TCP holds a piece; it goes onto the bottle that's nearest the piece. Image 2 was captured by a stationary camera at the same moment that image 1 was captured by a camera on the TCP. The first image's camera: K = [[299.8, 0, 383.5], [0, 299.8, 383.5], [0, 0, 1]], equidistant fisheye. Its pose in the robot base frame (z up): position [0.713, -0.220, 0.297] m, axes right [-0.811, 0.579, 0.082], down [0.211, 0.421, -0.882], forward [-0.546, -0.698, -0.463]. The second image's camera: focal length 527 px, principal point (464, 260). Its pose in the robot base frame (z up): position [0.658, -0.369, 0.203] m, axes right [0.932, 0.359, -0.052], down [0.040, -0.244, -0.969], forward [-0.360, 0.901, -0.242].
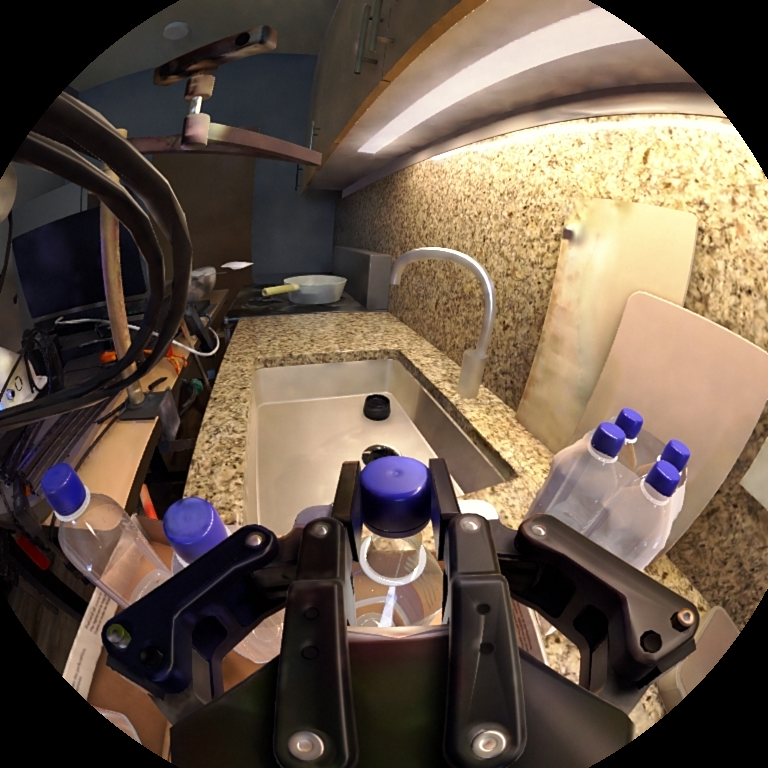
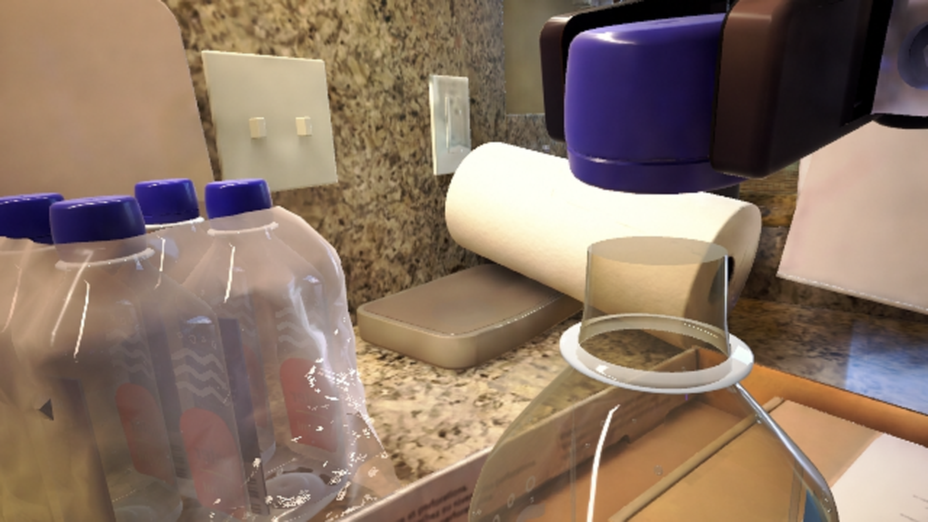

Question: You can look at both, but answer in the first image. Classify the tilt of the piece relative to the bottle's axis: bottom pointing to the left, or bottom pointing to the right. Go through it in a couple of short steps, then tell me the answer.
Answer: Bottom at (396, 514)
20 mm back along its center line: (395, 476)
If it were straight, that would be at (402, 482)
The difference has a component of 7.8 px to the left
At about 2.65 px/mm, that's 7.8 / 2.65 = 2.9 mm
Its tail end leans asin(2.9 / 20) = 8° that way, so its bottom points to the right
Answer: Right

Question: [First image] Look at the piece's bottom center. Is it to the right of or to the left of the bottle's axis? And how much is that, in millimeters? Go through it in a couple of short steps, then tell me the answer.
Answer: Bottom at (396, 514), bottle at (397, 536)
Gap along the axis ≈ 14.4 mm
Pushed straight on, it lands at (392, 533)
Its miss has a component of 5.2 px to the left
Scale that way ≈ 2.23 px/mm
Offset = 5.2 / 2.23 = 2.3 mm
Answer: Left, 2.3 mm

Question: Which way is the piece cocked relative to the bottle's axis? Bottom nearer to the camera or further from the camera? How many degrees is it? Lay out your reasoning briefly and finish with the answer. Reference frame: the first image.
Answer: If it were straight, the piece would be seen about 38° from end-on
It's seen about 46° from end-on
Its tail end leans 46 - 38 = 8° further from the camera, so its bottom points nearer to the camera
Answer: Nearer, 8 degrees

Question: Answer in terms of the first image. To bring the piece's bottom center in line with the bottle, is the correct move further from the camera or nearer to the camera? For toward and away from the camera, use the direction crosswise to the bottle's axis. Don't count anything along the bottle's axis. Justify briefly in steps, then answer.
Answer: The first image: bottom at (396, 514), bottle at (397, 536)
The second image: bottom at (660, 166), bottle at (654, 248)
Let g be the gap along the axis, d the offset away from the first image's camera, and s the offset to the right in the first image
s ≈ -2.3 mm
In the first image it looks 9.2 mm out along the axis: 0.56 g + 0.83 d + 0.01 s = 9.2
In the second image it looks 13.4 mm out along the axis: 0.97 g - 0.15 d + 0.16 s = 13.4
Solving: g = 14.4 mm, d = 1.4 mm
Answer: Nearer
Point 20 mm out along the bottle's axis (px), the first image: (402, 509)
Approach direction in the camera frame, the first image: [-0.08, 0.88, 0.46]
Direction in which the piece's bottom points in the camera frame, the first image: [0.04, 0.95, 0.32]
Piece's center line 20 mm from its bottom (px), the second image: (666, 35)
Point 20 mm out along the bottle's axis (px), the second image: (658, 131)
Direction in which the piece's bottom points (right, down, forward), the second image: [0.11, 0.90, 0.42]
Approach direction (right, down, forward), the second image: [0.05, 0.97, 0.24]
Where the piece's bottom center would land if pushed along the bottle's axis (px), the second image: (657, 252)

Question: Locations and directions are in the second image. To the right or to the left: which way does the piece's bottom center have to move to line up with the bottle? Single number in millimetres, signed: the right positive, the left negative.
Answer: -0.5
